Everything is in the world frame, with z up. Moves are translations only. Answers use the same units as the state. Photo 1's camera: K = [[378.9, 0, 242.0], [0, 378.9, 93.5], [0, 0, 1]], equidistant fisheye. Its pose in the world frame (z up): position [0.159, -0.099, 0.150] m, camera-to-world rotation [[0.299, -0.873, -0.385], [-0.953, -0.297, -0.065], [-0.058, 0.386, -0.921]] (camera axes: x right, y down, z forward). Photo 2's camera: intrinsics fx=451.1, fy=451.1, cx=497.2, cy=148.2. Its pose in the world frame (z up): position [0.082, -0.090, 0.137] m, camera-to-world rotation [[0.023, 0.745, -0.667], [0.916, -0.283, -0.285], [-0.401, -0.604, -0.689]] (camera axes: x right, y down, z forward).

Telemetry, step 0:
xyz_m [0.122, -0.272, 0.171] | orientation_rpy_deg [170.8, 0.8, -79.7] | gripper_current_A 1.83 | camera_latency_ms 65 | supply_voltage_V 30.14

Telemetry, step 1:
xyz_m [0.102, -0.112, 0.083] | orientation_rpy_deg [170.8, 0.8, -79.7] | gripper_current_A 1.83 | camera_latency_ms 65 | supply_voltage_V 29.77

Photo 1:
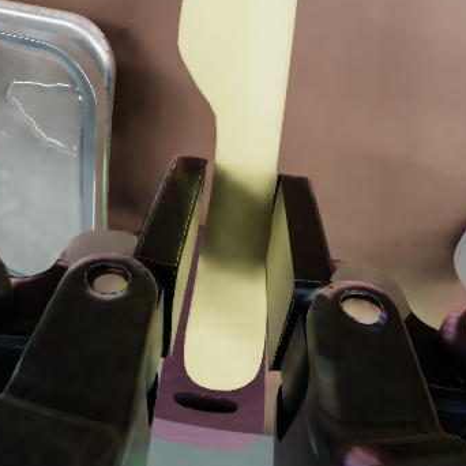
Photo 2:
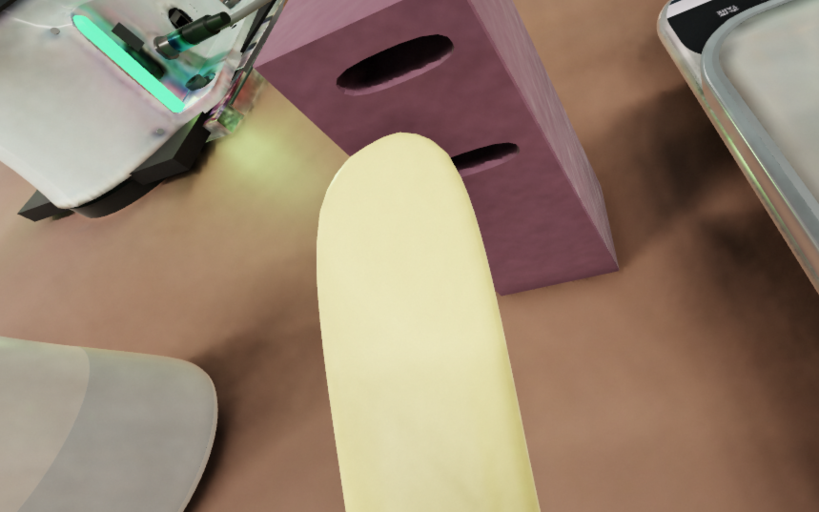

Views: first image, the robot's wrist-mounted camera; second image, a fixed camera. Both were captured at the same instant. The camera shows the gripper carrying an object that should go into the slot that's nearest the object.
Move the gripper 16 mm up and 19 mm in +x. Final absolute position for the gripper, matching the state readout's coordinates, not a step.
[0.121, -0.112, 0.099]
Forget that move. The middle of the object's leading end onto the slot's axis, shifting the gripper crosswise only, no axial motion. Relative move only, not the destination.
[0.000, 0.000, 0.000]
